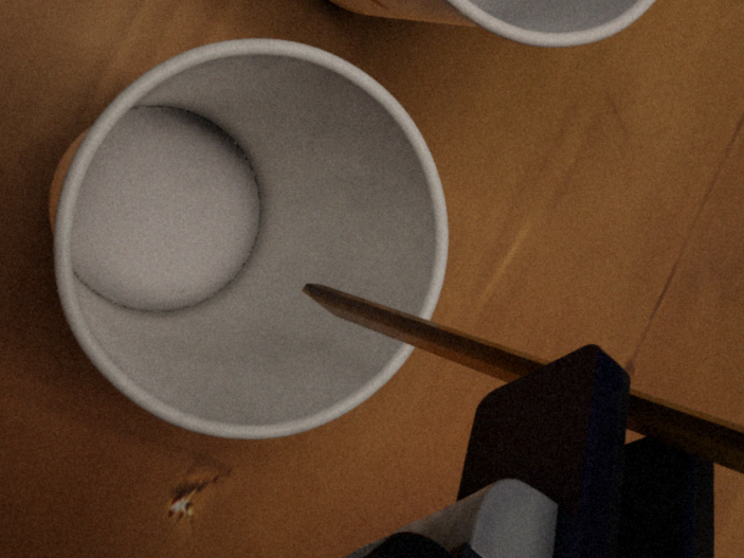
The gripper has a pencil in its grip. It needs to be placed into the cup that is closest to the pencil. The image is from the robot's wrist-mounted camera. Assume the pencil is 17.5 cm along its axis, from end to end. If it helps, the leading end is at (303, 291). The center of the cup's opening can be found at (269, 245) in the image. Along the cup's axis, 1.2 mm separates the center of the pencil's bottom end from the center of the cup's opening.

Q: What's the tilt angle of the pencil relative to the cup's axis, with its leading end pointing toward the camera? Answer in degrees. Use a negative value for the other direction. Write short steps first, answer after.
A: Leading end at (303, 291)
50 mm back along its center line: (396, 325)
If it were straight, that would be at (393, 326)
The difference has a component of 1.6 px away from the camera
At about 4.79 px/mm, that's 1.6 / 4.79 = 0.3 mm
Its back end leans asin(0.3 / 50) = 0° that way
=> 0
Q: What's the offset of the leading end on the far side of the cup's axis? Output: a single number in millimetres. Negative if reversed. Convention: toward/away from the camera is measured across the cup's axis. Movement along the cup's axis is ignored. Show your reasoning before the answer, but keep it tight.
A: Leading end at (303, 291), cup at (269, 245)
Gap along the axis ≈ 1.2 mm
Pushed straight in, it lands at (301, 290)
Its miss has a component of 45.6 px away from the camera
Scale that way ≈ 4.28 px/mm
Offset = 45.6 / 4.28 = 10.7 mm
=> 10.7
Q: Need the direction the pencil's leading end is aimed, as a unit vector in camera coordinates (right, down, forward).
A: [-0.50, -0.13, 0.86]
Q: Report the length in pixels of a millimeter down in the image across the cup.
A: 4.5
